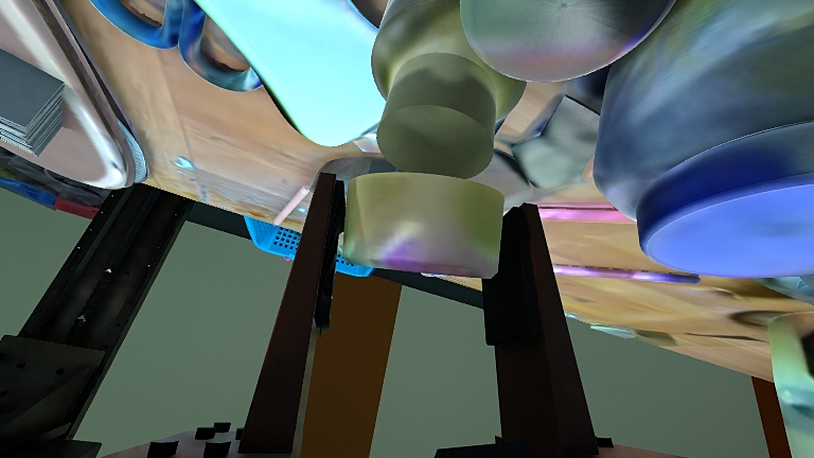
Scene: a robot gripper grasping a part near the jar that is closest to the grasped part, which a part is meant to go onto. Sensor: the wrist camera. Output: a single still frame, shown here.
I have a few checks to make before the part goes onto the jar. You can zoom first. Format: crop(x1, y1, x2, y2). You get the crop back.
crop(270, 40, 550, 320)
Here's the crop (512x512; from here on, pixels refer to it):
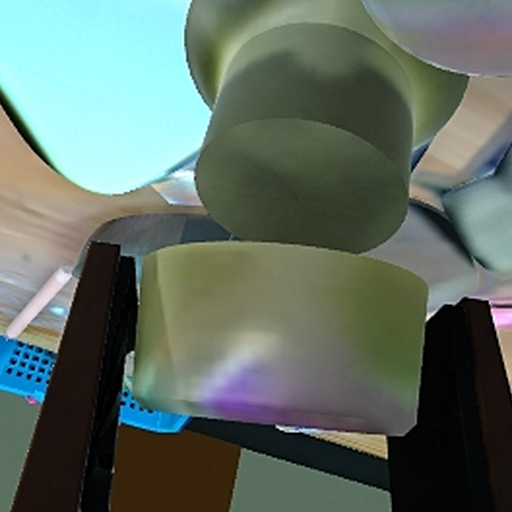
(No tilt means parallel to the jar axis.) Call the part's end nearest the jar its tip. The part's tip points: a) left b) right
a
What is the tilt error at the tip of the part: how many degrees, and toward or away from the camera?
18° toward the camera
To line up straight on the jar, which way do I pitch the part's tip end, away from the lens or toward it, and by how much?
Away from the lens, 18°
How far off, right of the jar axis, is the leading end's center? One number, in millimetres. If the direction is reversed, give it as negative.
-0.2
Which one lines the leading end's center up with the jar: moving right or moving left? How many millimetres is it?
Right, 0.2 mm
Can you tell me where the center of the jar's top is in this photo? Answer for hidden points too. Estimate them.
(299, 200)
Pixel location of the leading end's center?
(283, 283)
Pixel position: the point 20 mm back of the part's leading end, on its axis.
(271, 403)
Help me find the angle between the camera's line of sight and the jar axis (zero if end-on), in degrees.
52°
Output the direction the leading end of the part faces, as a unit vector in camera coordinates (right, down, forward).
[0.10, -0.99, 0.10]
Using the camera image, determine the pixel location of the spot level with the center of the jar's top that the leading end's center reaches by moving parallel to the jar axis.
(298, 199)
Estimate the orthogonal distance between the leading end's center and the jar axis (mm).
0.2 mm
